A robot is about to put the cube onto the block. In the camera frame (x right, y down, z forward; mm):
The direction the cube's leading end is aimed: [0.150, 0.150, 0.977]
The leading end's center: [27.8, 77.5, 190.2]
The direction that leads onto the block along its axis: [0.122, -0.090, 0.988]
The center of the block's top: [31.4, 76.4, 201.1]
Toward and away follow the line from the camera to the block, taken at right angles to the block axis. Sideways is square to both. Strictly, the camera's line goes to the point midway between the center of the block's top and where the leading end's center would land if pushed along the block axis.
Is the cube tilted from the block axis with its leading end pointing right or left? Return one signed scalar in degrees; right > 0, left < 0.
1
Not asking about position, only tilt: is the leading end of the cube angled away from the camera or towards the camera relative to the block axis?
away
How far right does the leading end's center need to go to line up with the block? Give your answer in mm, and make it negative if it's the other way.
2.2
